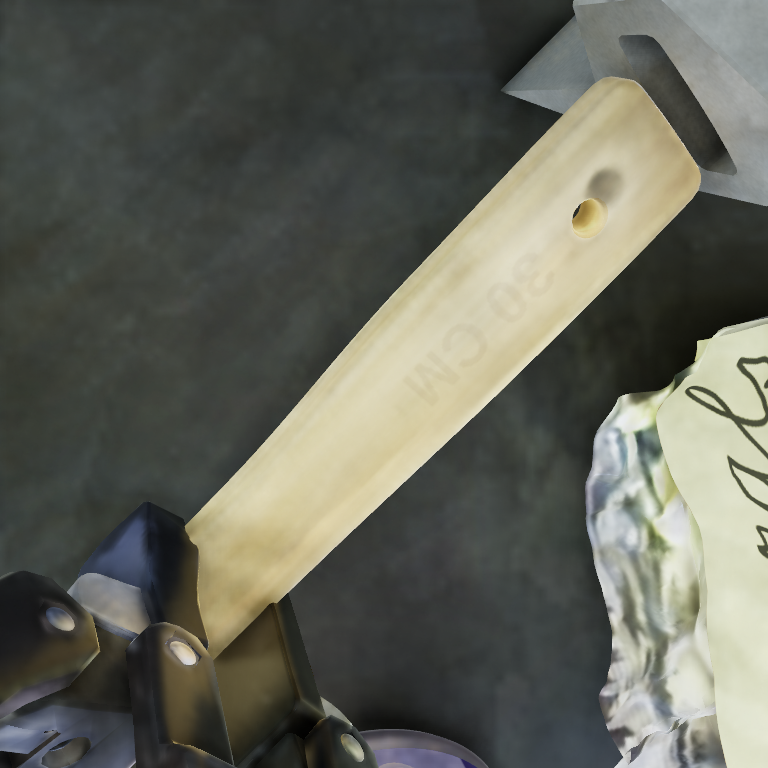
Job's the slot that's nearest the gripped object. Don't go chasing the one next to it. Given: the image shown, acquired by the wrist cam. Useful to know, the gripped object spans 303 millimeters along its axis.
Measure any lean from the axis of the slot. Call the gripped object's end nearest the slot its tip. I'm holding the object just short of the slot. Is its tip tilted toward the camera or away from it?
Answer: Toward the camera.
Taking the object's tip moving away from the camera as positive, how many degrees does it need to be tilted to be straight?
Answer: 4°
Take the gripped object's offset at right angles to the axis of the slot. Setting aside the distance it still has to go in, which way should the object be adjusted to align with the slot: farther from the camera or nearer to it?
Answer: Nearer
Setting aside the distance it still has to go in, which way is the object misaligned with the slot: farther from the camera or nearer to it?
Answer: Farther
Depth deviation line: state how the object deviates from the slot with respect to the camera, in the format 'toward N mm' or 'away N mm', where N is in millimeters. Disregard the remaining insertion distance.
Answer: away 1.5 mm
